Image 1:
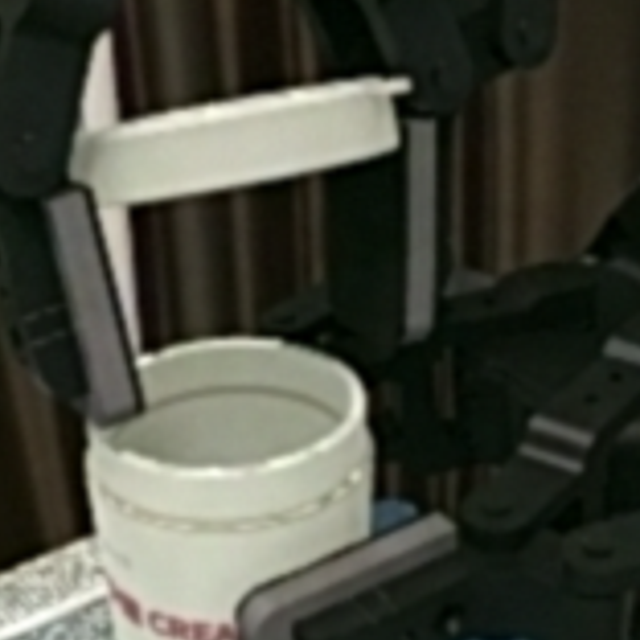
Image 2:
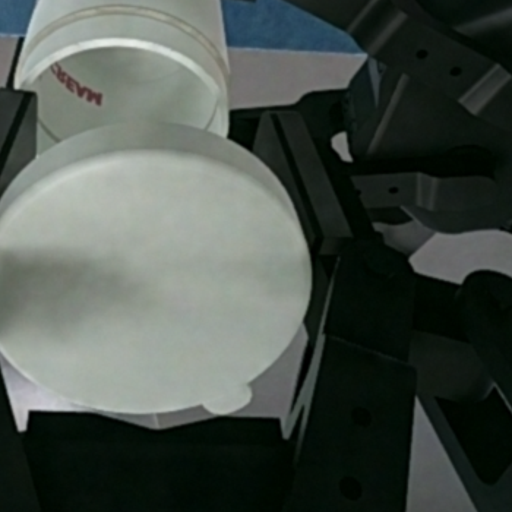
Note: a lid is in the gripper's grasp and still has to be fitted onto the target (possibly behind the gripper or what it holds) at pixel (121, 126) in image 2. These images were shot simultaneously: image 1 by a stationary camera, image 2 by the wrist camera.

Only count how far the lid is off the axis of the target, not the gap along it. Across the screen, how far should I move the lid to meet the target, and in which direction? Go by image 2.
6.1 mm to the left

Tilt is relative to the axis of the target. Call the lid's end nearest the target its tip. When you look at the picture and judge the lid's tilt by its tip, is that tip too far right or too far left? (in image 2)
The tip is too far left.

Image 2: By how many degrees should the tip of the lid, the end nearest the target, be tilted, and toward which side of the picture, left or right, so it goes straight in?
2° to the right

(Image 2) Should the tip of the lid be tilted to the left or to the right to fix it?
The tip should be tilted to the right.

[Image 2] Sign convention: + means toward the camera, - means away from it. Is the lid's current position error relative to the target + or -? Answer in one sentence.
The error is +.

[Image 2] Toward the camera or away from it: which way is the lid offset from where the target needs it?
Toward

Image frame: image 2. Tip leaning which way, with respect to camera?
Away from the camera.

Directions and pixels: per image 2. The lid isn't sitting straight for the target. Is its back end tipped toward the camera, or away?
Toward

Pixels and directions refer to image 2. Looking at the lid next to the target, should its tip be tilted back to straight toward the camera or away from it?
Its tip should be tilted back toward the camera.
